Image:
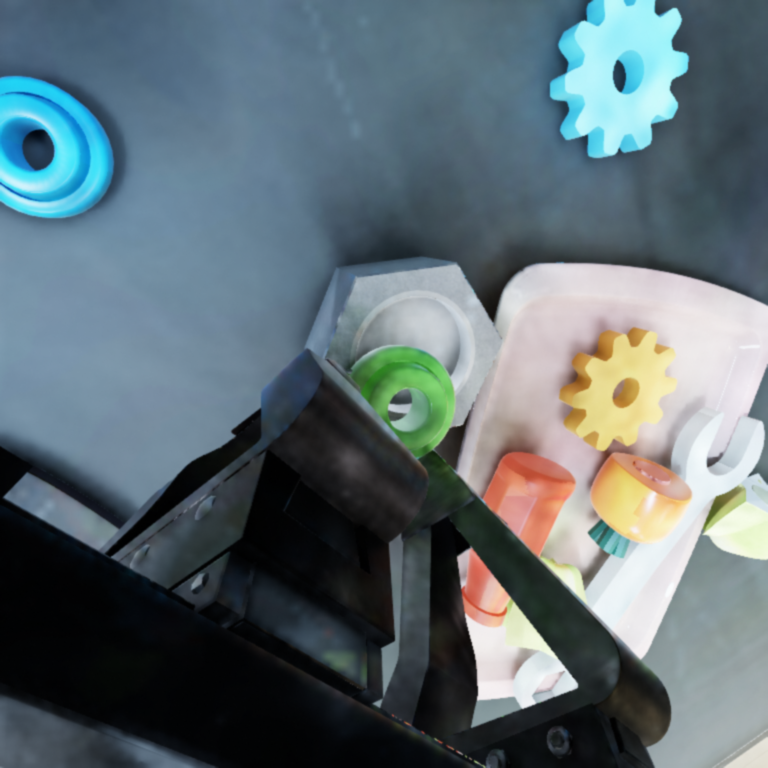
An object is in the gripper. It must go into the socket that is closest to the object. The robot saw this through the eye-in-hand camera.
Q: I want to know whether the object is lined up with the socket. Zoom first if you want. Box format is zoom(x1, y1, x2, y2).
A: zoom(290, 170, 640, 520)
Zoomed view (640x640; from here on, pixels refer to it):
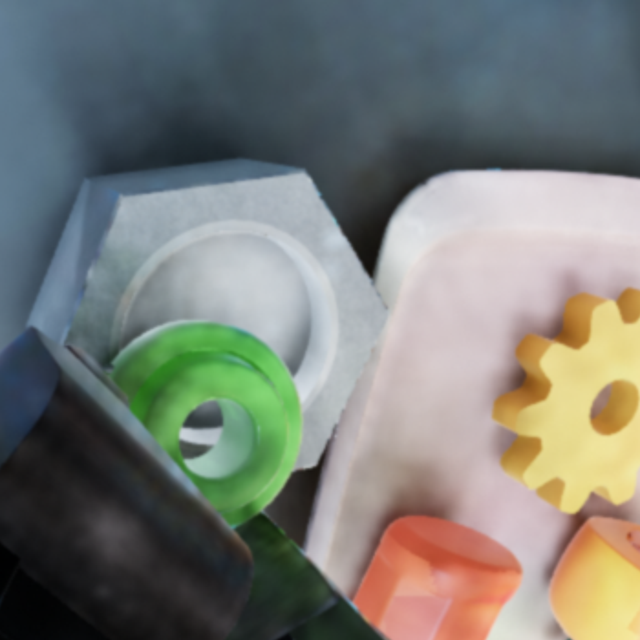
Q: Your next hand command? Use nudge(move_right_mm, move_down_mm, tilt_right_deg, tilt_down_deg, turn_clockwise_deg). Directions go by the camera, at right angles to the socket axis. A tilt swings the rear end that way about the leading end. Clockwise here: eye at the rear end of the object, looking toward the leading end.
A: nudge(9.7, -11.0, -3, 10, 0)
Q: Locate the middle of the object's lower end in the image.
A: [189, 424]
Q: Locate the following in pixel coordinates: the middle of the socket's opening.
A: [228, 342]
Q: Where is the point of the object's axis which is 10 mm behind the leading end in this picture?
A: [210, 436]
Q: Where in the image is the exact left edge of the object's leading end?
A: [85, 436]
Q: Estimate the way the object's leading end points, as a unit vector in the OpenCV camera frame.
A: [-0.32, -0.14, 0.94]
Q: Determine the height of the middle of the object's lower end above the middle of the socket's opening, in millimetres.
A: 8.6 mm
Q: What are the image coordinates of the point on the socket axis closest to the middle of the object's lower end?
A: [246, 356]
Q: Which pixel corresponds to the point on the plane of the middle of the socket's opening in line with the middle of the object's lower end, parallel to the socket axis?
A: [174, 407]
